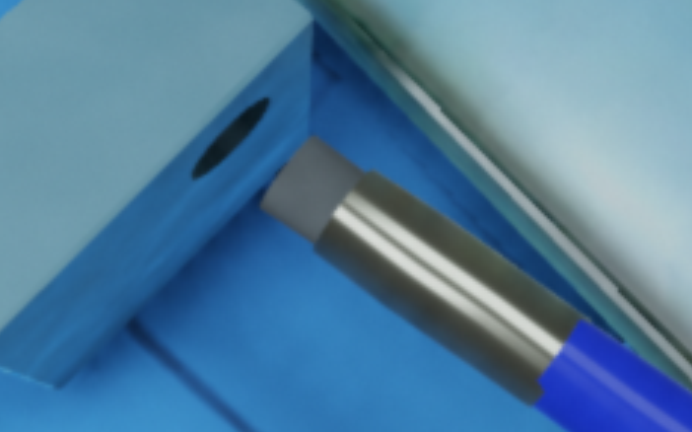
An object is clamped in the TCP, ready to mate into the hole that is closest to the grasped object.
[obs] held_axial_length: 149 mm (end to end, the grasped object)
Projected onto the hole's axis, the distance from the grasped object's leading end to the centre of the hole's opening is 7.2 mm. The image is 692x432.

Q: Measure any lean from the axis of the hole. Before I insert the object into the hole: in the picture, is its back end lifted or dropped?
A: Lifted

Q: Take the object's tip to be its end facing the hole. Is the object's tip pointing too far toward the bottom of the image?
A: Yes

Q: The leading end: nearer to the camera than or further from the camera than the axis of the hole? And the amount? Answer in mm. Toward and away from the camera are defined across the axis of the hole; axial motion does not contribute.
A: 6.5 mm nearer

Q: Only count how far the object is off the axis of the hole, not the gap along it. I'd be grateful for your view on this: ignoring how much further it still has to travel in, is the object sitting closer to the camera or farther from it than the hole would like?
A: closer

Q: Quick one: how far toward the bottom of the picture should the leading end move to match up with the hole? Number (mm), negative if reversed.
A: +1.4
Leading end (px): (287, 171)
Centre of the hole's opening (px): (230, 138)
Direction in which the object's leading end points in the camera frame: [-0.78, -0.56, 0.28]
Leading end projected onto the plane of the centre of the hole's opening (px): (229, 117)
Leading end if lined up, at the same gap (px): (285, 189)
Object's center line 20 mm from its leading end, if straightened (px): (458, 330)
